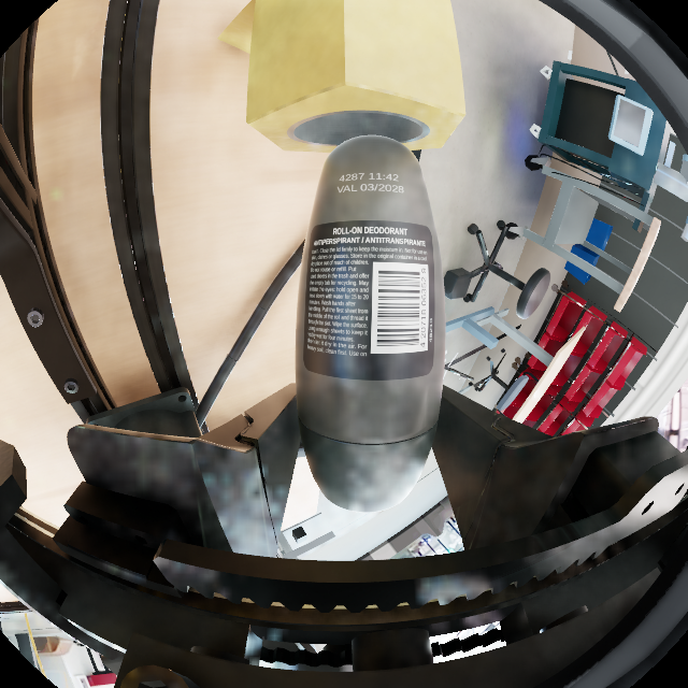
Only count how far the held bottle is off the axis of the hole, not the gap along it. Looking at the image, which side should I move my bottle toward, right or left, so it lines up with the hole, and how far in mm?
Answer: Left, 3.8 mm

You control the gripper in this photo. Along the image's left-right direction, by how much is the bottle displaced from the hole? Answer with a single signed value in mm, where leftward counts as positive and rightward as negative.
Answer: -3.8 mm

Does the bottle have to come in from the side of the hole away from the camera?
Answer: Yes

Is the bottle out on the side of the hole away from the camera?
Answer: Yes

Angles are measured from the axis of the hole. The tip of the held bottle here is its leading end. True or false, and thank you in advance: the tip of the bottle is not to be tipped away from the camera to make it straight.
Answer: True
